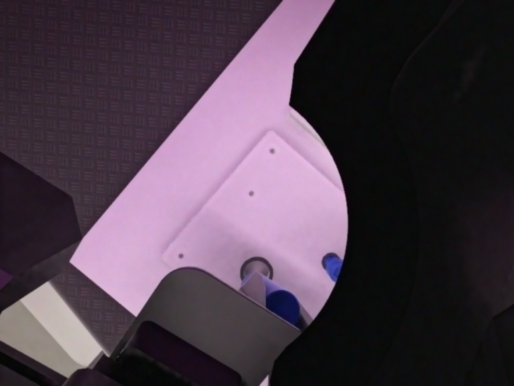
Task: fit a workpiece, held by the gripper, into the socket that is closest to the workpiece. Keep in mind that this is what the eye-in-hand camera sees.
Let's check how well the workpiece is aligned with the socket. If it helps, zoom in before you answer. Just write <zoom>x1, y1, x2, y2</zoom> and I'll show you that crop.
<zoom>180, 236, 330, 386</zoom>
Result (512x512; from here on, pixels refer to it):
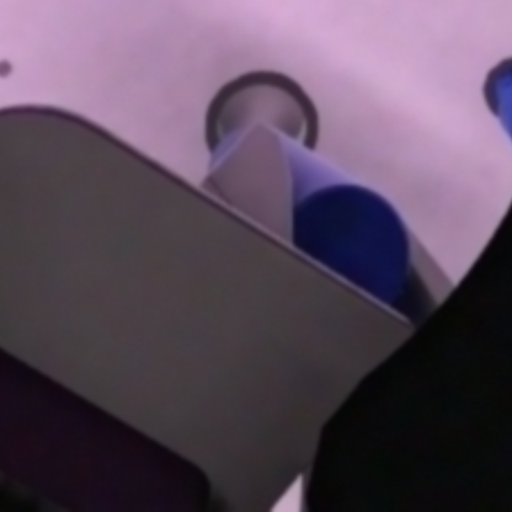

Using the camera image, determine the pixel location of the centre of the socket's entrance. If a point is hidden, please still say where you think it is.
(261, 128)

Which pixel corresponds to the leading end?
(254, 173)

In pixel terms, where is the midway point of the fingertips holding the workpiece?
(290, 188)

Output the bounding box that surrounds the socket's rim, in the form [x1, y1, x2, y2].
[217, 84, 306, 172]

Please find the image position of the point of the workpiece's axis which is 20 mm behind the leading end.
(282, 200)

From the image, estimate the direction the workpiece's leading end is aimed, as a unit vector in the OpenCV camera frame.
[-0.21, 0.15, 0.97]

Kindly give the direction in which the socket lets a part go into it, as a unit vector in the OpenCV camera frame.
[0.00, -0.06, 1.00]

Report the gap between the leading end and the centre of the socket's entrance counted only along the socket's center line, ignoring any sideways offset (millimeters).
23.4

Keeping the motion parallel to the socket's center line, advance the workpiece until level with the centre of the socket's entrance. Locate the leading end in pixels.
(255, 122)

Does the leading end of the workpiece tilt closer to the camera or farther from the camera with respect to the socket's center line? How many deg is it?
12° farther

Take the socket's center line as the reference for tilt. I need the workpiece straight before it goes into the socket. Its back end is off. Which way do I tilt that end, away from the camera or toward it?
Away from the camera.

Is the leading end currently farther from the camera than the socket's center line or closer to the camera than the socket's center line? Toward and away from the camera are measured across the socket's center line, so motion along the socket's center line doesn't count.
Closer

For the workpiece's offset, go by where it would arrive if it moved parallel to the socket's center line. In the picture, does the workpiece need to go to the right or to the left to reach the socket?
It needs to go to the right.

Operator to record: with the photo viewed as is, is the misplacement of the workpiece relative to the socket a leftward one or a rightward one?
Leftward

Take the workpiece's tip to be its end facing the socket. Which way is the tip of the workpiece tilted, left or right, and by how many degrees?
Left, 12 degrees
